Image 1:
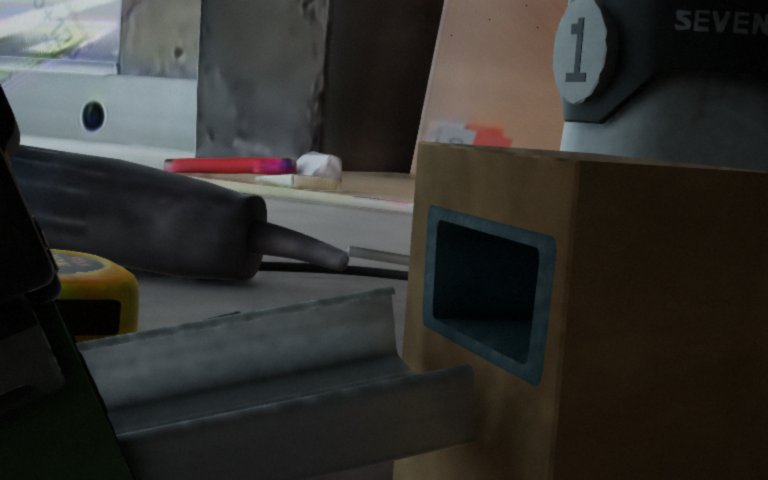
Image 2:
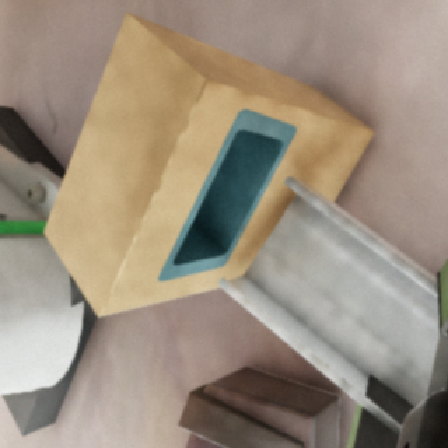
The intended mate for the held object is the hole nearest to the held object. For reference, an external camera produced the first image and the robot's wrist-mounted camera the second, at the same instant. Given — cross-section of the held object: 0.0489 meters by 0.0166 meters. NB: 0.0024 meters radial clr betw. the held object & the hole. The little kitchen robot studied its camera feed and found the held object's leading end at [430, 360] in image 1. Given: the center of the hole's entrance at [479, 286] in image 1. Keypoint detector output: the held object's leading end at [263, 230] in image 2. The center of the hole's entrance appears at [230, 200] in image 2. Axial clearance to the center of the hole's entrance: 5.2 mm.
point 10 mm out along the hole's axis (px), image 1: [431, 284]
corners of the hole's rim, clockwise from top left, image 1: [438, 218], [539, 248], [529, 368], [430, 316]
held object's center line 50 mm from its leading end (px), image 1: [187, 408]
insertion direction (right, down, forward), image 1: [0.95, 0.04, 0.30]
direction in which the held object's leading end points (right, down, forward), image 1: [0.95, -0.16, 0.28]
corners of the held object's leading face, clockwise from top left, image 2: [288, 175], [307, 179], [242, 277], [216, 285]
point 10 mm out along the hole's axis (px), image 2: [247, 218]
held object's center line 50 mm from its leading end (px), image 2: [367, 310]
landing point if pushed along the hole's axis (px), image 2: [255, 221]
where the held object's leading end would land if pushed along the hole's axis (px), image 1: [454, 360]
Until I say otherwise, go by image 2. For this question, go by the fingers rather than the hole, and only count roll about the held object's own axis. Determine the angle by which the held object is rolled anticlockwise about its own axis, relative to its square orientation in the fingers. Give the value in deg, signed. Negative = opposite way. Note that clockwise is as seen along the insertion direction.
-11
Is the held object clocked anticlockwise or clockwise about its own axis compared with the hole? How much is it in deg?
clockwise, 10°
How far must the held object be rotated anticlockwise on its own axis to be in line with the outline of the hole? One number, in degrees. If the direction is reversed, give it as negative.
10
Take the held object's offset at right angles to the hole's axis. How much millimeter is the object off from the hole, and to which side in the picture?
1 mm to the right
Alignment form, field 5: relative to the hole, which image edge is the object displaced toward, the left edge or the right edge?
Right edge
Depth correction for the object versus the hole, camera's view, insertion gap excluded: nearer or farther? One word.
nearer
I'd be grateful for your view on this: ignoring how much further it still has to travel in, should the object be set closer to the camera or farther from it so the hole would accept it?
closer
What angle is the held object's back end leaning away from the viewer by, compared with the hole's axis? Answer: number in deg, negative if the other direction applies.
10
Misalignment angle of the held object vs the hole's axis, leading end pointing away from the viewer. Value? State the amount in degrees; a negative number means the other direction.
-10
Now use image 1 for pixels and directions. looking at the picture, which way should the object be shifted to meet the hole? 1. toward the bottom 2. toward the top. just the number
2
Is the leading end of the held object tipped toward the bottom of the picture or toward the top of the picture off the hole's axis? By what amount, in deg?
up, 12°
